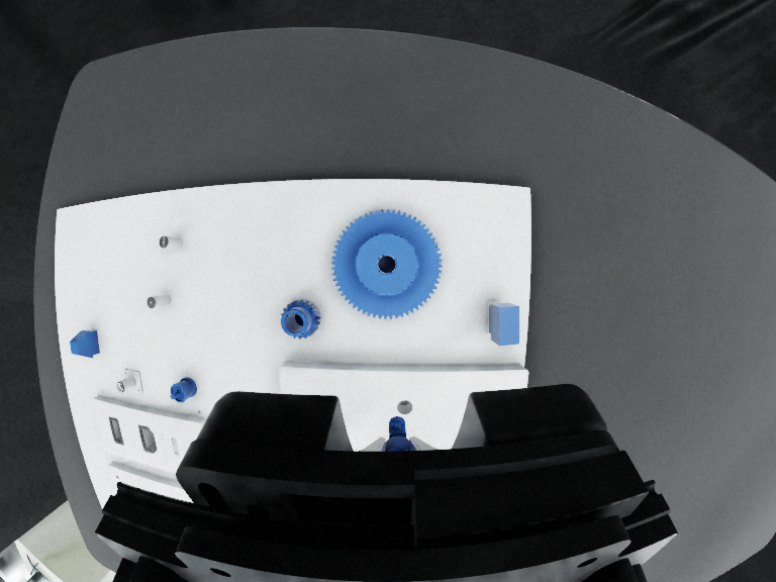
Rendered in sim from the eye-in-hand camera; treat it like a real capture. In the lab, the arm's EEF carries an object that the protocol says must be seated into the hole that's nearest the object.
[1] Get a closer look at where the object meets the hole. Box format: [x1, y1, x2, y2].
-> [330, 340, 440, 450]
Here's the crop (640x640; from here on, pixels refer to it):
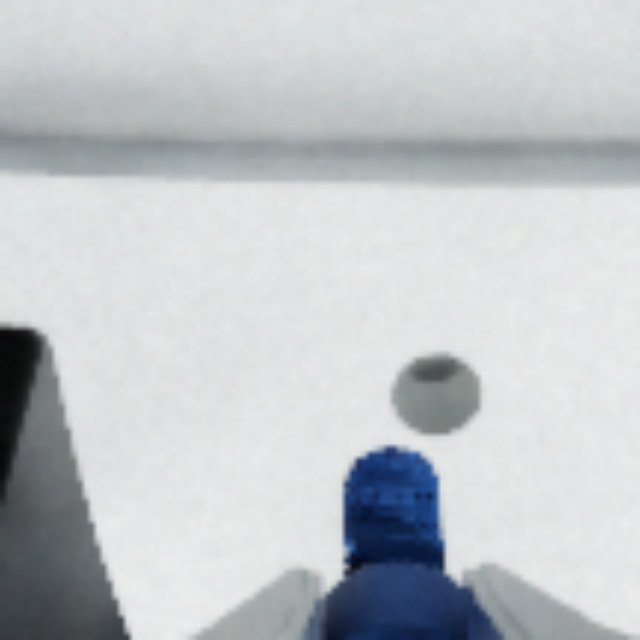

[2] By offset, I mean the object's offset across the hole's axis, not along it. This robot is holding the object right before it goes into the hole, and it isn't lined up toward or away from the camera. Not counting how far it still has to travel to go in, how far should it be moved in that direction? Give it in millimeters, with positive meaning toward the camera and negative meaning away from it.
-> -3 mm

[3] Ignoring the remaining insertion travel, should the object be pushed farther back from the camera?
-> Yes.

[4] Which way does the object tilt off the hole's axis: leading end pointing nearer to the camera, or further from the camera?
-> Nearer

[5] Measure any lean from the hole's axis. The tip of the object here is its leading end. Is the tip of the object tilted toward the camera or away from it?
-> toward

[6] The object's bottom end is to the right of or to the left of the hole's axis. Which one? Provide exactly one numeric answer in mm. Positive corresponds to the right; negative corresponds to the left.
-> -5

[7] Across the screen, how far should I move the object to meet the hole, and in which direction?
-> 5 mm to the right

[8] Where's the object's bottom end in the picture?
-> [390, 480]

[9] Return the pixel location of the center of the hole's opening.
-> [436, 395]

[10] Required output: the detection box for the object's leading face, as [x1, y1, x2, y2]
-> [343, 442, 438, 517]

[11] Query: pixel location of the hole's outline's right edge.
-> [481, 391]

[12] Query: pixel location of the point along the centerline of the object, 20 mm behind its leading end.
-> [396, 619]

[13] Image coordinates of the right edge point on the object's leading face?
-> [438, 477]

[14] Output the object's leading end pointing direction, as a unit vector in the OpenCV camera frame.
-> [0.00, -0.23, 0.97]

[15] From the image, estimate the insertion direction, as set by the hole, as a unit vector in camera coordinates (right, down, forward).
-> [0.01, -0.07, 1.00]

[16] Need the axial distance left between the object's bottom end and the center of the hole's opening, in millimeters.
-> 27 mm

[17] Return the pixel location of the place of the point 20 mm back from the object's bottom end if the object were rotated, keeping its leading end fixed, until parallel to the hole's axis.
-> [395, 586]

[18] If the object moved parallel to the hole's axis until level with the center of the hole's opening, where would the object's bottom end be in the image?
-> [385, 368]
